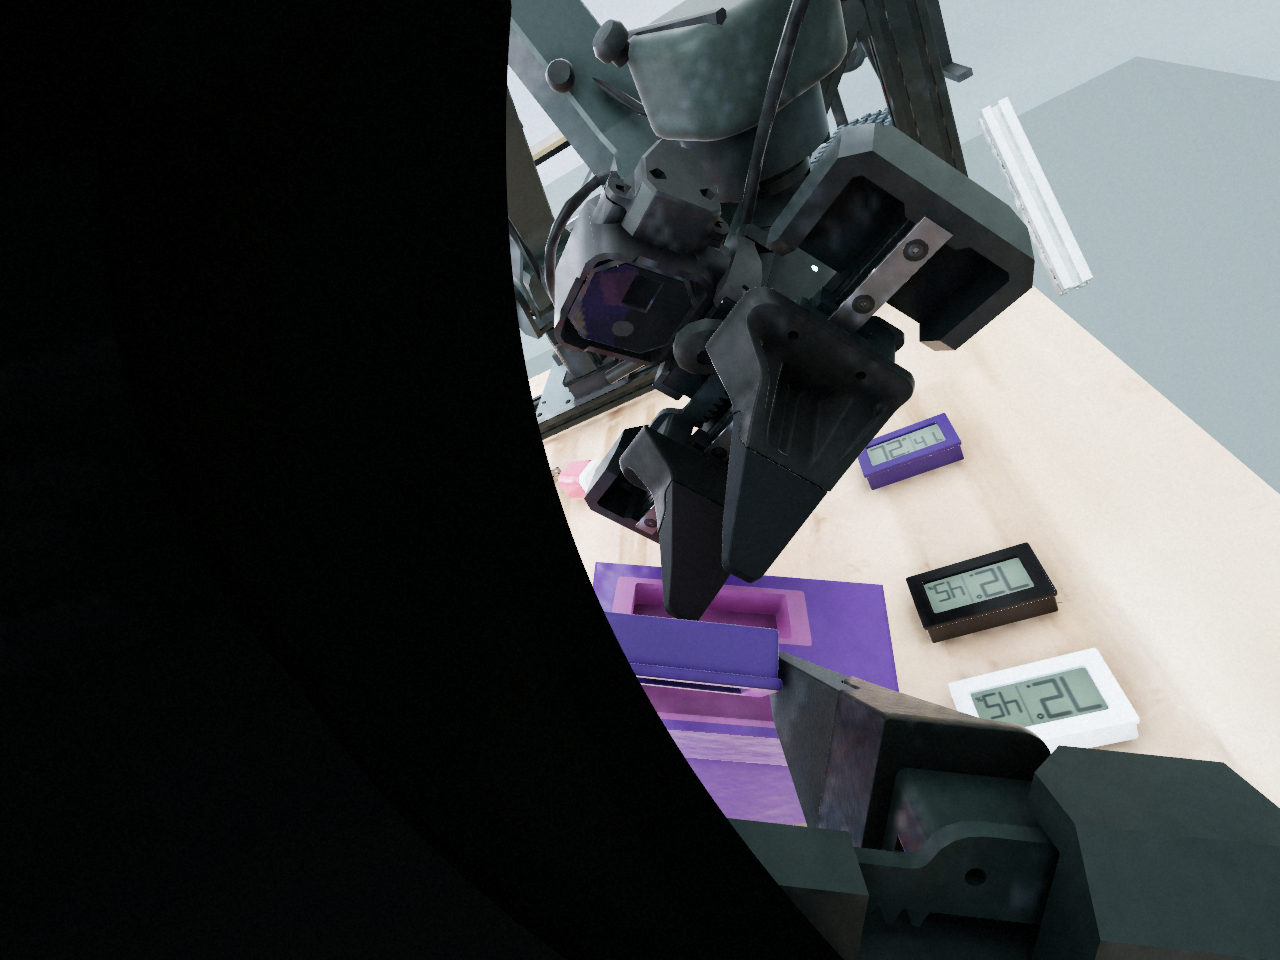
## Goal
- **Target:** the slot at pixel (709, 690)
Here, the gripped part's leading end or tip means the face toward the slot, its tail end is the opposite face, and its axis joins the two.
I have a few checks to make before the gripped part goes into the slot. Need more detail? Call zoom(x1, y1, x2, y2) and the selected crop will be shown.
zoom(500, 410, 920, 830)
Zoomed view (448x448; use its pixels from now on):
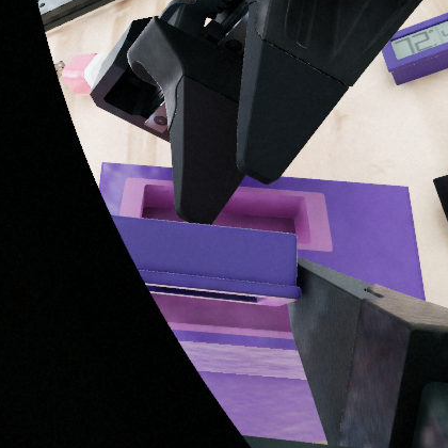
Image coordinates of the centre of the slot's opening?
(223, 299)
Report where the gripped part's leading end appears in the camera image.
(175, 267)
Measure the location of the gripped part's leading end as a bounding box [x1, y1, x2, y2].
[69, 229, 280, 306]
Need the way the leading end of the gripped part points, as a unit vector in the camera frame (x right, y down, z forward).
[0.01, 0.36, 0.93]
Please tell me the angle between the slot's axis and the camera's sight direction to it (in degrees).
18
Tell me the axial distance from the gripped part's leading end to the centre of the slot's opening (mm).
41.1
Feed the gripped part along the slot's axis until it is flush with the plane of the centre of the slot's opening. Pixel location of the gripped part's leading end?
(167, 310)
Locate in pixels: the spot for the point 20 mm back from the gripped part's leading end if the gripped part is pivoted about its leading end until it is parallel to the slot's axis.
(181, 240)
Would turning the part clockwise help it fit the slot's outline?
No.
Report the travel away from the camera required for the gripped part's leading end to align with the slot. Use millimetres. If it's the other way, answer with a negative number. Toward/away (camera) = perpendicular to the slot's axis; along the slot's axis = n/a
+9.8
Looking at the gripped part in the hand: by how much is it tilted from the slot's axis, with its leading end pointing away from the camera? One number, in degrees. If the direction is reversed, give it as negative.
+14
